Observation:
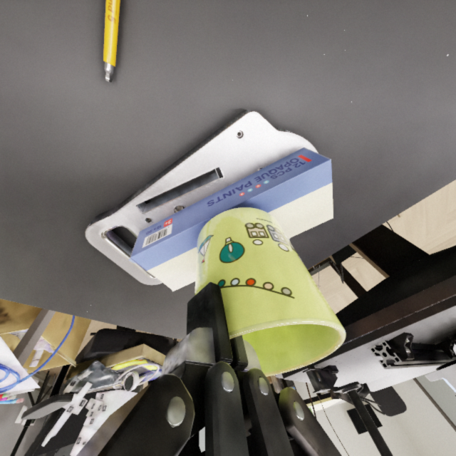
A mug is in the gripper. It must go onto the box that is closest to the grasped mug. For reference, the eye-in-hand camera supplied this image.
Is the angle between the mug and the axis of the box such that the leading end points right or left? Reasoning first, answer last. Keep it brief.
Leading end at (239, 242)
50 mm back along its center line: (251, 286)
If it were straight, that would be at (255, 285)
The difference has a component of 4.9 px left
At about 1.3 px/mm, that's 4.9 / 1.3 = 3.8 mm
Its rear end leans asin(3.8 / 50) = 4° that way, so its leading end points right
Answer: Right
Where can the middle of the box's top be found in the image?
(237, 237)
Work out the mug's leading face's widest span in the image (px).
85
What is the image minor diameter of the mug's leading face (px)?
62
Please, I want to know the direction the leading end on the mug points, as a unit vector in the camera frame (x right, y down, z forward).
[-0.12, -0.61, 0.79]
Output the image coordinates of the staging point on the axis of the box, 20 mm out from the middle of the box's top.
(242, 250)
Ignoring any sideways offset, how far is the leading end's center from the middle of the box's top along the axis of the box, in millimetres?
9.1 mm
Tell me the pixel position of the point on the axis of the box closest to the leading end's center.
(239, 243)
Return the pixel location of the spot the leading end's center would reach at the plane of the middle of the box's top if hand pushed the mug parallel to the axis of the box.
(237, 237)
